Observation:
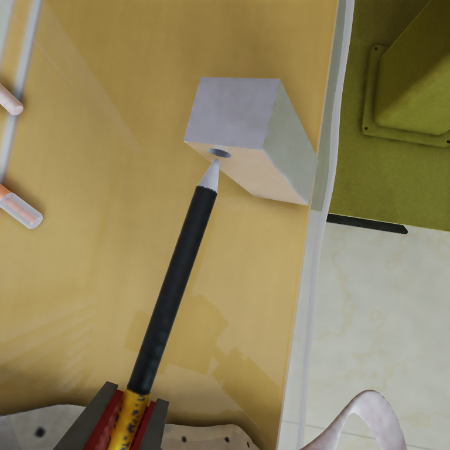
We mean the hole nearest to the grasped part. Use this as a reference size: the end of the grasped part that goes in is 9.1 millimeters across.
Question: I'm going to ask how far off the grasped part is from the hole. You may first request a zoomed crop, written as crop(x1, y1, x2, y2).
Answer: crop(180, 140, 280, 240)
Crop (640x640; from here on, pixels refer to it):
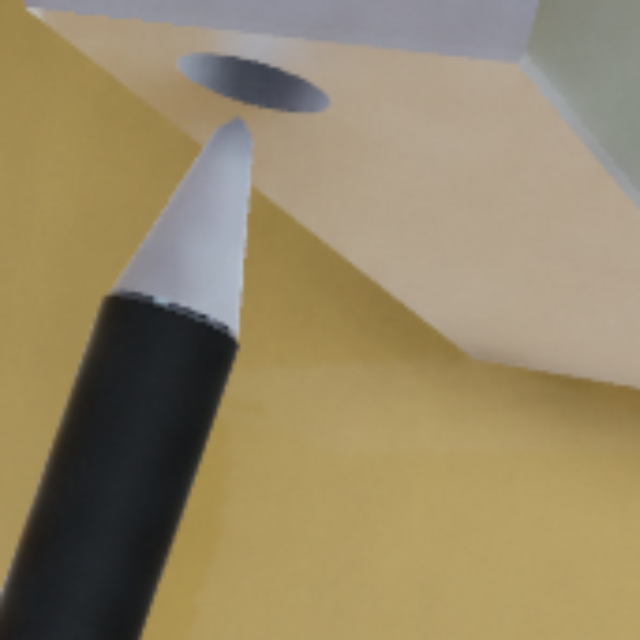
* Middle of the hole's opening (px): (253, 83)
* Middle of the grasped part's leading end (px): (240, 118)
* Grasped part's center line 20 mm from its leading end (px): (138, 416)
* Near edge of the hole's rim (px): (259, 62)
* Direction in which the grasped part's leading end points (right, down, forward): [0.31, -0.95, 0.08]
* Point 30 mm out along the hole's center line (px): (129, 551)
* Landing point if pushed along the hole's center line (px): (246, 95)
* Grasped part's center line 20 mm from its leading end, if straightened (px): (159, 422)
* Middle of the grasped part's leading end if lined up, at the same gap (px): (247, 107)

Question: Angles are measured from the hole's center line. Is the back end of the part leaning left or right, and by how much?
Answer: Left, 4°

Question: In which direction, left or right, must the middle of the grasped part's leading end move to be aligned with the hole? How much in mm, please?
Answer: 0 mm

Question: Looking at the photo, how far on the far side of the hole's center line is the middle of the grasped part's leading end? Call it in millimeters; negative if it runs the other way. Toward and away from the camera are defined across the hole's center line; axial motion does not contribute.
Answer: 3
